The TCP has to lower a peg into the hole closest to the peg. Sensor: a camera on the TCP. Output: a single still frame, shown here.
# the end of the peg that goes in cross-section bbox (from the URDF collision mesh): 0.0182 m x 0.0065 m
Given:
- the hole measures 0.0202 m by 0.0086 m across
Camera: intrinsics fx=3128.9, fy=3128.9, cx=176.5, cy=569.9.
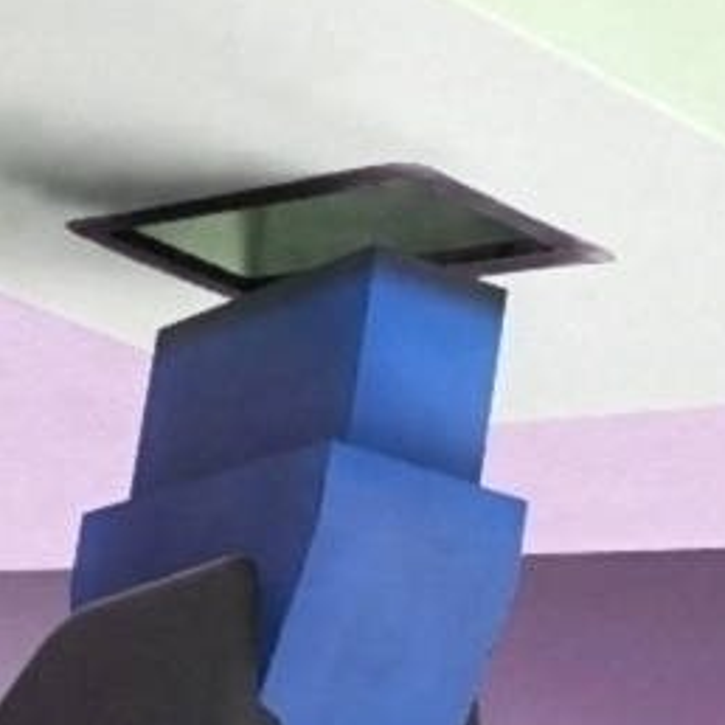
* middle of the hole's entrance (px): (323,241)
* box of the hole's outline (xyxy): [100, 179, 564, 294]
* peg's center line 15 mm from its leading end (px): (270,653)
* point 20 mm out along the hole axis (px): (233,698)
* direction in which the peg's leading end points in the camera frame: [0.16, -0.96, 0.22]
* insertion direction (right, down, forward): [0.19, -0.96, 0.18]
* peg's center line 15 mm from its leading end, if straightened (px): (257,653)
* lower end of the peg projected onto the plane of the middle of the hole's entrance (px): (337,242)
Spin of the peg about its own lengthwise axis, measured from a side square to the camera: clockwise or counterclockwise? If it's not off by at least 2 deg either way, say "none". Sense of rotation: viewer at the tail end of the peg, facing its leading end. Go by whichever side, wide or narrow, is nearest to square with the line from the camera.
clockwise
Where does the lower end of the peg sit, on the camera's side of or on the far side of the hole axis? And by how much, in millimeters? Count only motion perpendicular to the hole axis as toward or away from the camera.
camera's side, 0.2 mm
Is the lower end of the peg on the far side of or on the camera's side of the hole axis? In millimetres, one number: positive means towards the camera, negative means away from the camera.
+0.2
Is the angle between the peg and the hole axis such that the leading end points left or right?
left
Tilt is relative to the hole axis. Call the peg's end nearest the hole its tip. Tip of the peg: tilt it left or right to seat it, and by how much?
Right by 2°
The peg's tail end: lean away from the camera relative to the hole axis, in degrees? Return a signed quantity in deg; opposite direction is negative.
-2
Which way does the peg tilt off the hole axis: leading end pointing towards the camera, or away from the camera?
away
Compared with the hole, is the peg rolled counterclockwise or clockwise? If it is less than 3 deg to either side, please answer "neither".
counterclockwise
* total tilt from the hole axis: 3 deg
